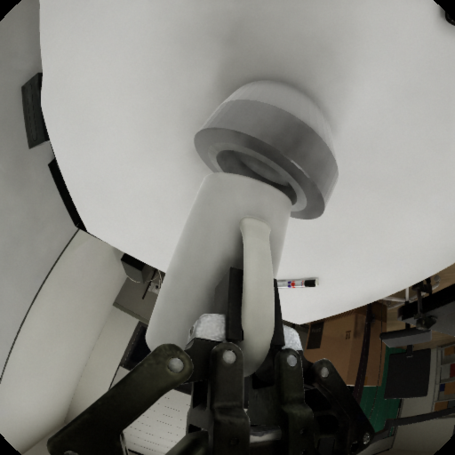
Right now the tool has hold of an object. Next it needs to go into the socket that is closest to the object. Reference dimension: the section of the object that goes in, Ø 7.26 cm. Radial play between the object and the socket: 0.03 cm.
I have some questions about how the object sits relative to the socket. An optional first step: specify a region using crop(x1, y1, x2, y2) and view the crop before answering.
crop(110, 90, 340, 320)
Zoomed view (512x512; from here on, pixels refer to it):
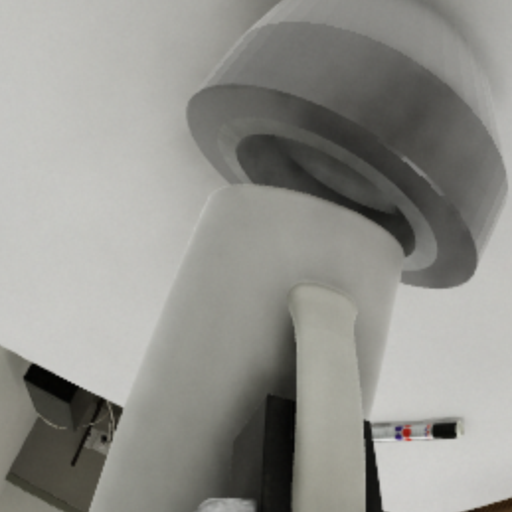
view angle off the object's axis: 73°
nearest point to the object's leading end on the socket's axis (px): (304, 231)
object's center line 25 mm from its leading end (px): (284, 298)
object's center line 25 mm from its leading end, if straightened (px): (267, 291)
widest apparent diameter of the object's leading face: 204 px
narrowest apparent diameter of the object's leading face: 60 px
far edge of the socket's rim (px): (307, 226)
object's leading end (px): (305, 229)
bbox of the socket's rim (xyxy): [235, 134, 415, 258]
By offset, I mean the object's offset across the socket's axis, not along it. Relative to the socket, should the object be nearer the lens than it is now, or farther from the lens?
Farther
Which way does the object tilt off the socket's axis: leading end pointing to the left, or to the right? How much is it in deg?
left, 14°
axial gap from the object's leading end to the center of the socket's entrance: 13.3 mm
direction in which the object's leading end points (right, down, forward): [0.30, -0.95, 0.10]
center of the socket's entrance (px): (322, 201)
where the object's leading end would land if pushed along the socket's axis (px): (324, 199)
